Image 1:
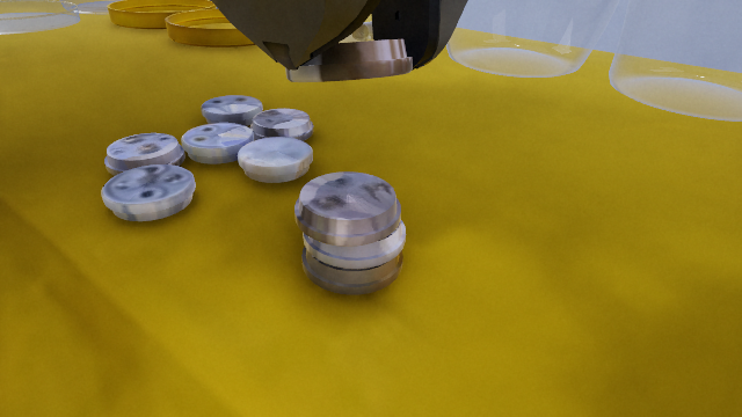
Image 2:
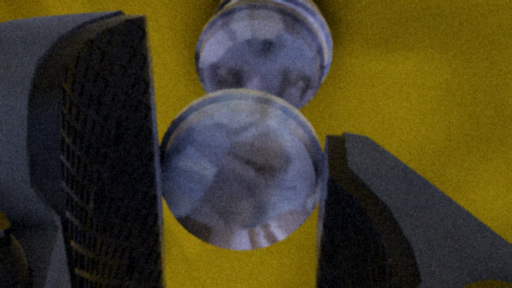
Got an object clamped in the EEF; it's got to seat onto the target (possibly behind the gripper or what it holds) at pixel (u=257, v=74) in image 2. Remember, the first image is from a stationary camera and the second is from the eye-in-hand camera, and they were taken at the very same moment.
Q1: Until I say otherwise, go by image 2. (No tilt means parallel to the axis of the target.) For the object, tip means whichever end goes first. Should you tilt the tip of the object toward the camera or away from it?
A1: toward
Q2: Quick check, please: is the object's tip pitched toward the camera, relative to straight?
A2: No
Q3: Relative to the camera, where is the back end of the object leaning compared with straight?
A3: Toward the camera
